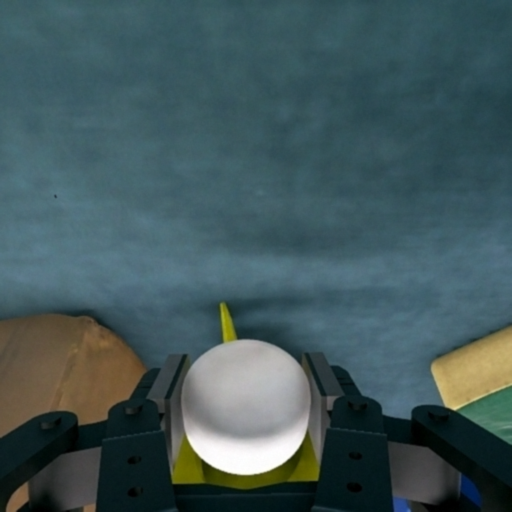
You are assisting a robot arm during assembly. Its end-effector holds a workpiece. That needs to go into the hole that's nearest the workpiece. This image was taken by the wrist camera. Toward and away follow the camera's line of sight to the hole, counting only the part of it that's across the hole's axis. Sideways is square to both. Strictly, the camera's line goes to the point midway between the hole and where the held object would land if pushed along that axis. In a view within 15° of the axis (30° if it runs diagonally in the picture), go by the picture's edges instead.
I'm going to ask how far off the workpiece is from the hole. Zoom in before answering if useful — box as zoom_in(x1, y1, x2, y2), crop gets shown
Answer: zoom_in(140, 292, 360, 512)
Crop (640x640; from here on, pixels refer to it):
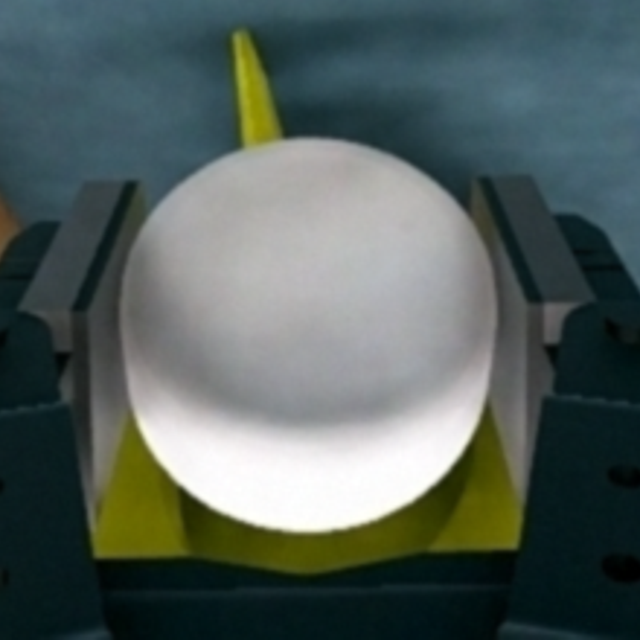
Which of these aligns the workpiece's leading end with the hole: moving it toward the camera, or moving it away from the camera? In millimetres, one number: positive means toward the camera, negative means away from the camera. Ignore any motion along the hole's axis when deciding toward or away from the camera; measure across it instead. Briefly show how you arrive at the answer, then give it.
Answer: Leading end at [308, 349], hole at [314, 430]
Gap along the axis ≈ 24.9 mm
Pushed straight in, it lands at [353, 442]
Its miss has a component of 30.8 px toward the camera
Scale that way ≈ 7.42 px/mm
Offset = 30.8 / 7.42 = 4.2 mm
Answer: -4.2
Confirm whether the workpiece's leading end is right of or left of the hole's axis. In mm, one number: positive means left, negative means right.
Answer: -3.7
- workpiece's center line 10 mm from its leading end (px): [308, 298]
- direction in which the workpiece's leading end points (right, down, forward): [-0.02, 0.78, 0.62]
